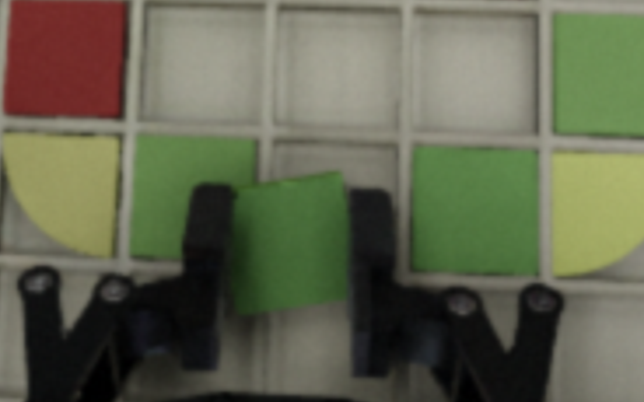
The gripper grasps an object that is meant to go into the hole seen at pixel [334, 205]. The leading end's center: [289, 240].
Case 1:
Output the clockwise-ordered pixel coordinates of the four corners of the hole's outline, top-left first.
[272, 139], [399, 144], [397, 272], [268, 266]

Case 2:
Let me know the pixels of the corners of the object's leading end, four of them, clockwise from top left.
[215, 189], [341, 169], [362, 290], [238, 308]

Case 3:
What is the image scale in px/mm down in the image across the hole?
4.8

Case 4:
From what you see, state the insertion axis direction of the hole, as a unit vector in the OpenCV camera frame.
[0.05, 0.14, 0.99]

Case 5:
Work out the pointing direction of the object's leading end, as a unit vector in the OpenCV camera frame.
[0.07, -0.17, 0.98]

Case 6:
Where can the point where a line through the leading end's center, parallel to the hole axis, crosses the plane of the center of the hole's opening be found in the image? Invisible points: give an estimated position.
[289, 240]

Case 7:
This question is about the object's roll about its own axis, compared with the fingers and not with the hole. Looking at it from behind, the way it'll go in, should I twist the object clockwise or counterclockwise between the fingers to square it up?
clockwise

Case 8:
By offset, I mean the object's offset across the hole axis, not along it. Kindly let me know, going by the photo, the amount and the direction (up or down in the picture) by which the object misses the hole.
Down, 7 mm

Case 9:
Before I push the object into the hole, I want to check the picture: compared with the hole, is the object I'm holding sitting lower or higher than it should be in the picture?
lower

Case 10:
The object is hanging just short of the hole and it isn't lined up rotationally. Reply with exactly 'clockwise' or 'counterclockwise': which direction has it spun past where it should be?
counterclockwise

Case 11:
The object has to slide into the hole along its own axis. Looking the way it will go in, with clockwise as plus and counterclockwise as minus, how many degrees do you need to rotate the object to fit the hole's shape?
+12°

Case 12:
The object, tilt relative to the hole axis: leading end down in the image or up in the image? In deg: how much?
Hard to tell from this view: probably between 40° up and 5° down. A closer look or another angle would help.

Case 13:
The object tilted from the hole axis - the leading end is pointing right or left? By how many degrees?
Unclear from this view: somewhere between 21° left and 24° right. I'd look again from closer, or from another side.
